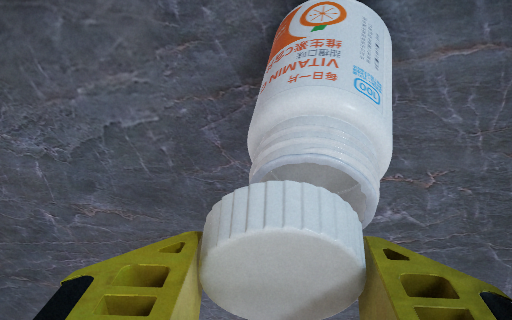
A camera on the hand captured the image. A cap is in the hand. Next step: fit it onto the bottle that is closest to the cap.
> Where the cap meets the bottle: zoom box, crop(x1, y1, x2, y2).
crop(140, 50, 410, 320)
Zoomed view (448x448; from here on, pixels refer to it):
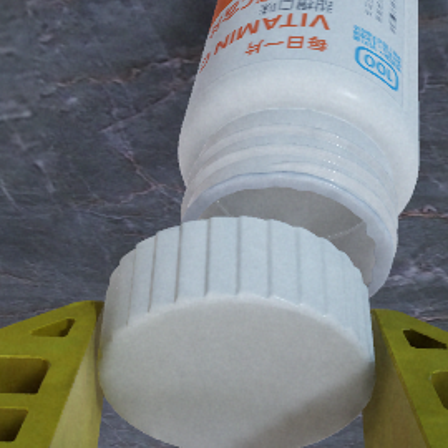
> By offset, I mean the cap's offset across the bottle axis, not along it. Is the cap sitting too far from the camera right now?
Yes
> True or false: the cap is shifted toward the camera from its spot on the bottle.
False
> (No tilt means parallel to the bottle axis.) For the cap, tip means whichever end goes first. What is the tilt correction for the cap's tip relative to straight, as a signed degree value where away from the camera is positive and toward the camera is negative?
-1.7°
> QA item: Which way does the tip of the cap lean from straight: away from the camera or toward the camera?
The tip leans 1.7° away from the camera.
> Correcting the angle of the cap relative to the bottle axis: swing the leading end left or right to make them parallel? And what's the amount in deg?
7.2° right
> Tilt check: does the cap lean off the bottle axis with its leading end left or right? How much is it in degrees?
7.2° left
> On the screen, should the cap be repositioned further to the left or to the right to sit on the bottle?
It should be repositioned further to the right.
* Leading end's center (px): [236, 307]
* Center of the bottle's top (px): [283, 254]
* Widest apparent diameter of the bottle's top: 218 px
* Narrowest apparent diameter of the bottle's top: 142 px
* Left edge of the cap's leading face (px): [106, 298]
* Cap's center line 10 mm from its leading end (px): [235, 359]
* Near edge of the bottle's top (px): [297, 176]
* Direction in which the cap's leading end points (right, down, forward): [0.05, -0.69, 0.73]
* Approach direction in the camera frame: [0.17, -0.69, 0.70]
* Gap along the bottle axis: 11.1 mm
